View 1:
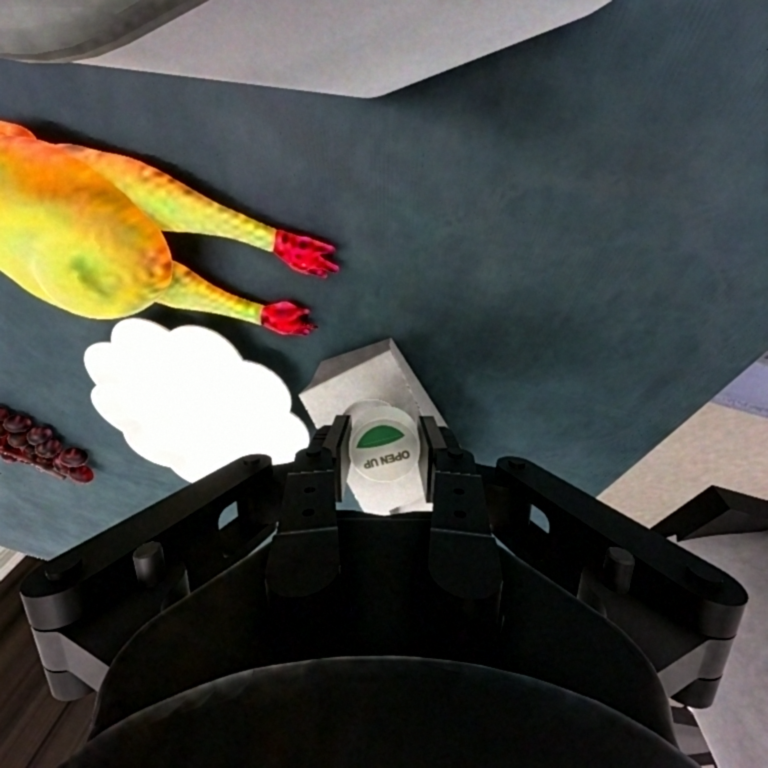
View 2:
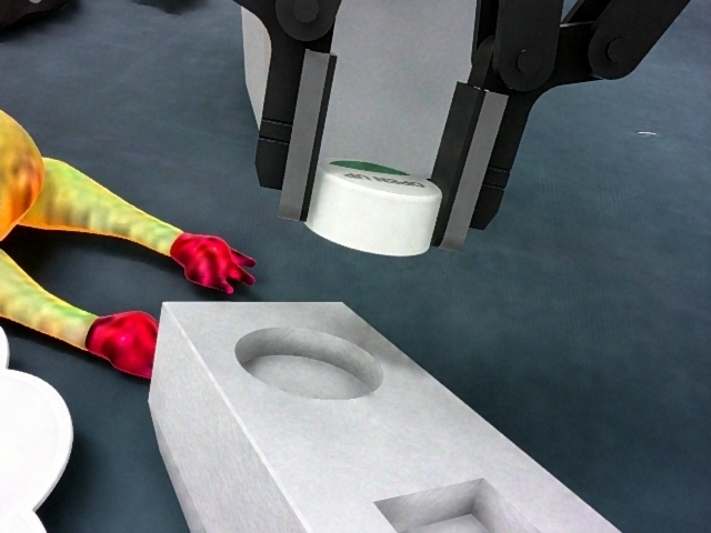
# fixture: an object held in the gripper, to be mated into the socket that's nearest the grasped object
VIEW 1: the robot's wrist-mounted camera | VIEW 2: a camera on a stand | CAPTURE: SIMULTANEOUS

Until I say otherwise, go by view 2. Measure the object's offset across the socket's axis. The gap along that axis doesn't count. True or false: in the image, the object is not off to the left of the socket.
True
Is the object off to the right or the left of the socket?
It's off to the right.
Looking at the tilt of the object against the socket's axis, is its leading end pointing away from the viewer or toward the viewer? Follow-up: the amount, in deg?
away, 4°
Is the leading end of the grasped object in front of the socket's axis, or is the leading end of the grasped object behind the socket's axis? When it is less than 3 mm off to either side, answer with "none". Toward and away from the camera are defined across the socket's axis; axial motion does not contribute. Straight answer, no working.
behind
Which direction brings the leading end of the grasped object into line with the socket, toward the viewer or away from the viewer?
toward
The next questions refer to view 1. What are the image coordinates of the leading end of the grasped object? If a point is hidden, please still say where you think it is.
(384, 437)
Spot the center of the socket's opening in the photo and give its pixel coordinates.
(371, 430)
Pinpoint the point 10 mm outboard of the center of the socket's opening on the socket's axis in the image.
(370, 436)
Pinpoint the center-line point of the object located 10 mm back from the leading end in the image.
(384, 447)
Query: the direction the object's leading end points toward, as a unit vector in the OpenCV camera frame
[0.00, -0.26, 0.96]
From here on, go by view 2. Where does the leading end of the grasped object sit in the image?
(366, 230)
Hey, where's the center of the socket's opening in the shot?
(310, 359)
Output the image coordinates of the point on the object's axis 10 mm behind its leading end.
(375, 191)
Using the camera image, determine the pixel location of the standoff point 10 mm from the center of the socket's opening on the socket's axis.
(318, 322)
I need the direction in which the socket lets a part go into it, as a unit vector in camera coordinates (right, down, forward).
[-0.22, 0.93, 0.28]
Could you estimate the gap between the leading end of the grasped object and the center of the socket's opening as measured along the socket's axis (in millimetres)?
33 mm
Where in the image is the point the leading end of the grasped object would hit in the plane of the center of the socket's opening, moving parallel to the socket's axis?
(337, 351)
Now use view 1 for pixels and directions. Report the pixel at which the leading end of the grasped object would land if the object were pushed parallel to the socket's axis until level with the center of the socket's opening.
(383, 417)
